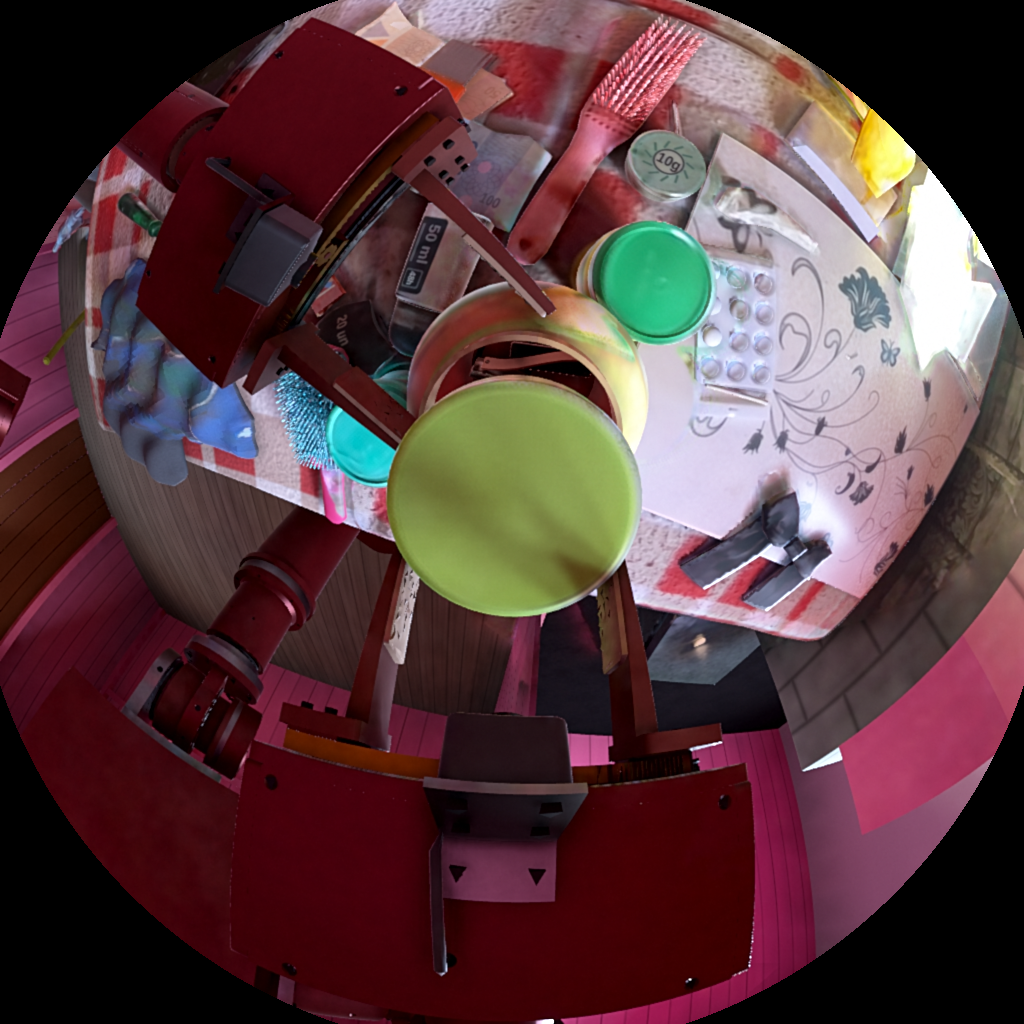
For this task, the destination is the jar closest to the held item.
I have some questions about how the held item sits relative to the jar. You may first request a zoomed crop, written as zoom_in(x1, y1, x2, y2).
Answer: zoom_in(290, 300, 720, 730)
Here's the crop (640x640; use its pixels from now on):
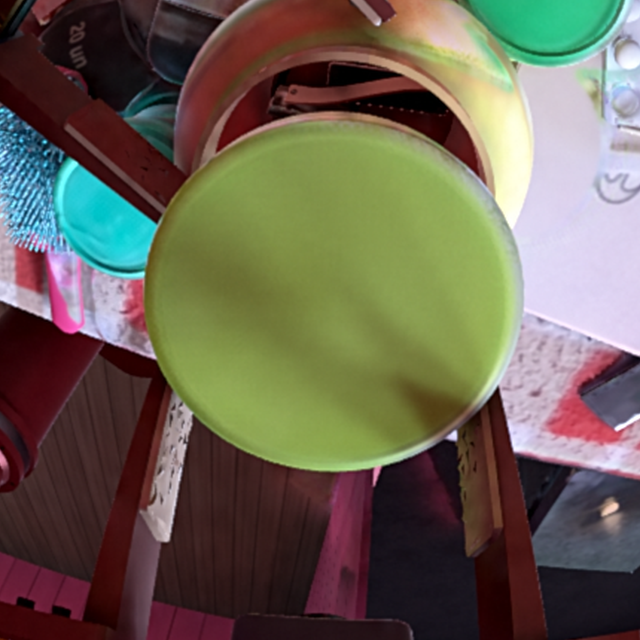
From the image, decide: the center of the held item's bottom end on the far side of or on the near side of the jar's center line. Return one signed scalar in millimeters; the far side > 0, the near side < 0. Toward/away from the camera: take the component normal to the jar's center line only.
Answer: +14
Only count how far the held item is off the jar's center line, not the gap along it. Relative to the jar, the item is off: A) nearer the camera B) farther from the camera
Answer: B
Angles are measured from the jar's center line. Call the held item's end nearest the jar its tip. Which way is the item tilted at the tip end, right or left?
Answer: Left
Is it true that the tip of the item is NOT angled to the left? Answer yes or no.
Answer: no
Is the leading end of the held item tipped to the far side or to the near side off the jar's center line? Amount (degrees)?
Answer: 10.0 deg to the far side
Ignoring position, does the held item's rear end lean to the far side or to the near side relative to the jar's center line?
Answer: Near side
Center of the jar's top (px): (339, 208)
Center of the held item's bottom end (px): (333, 292)
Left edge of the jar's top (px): (189, 182)
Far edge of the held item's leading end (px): (308, 434)
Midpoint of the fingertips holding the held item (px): (326, 396)
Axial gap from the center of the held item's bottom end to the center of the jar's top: 17 mm
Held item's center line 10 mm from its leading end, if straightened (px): (329, 315)
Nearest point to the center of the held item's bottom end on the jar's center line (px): (333, 236)
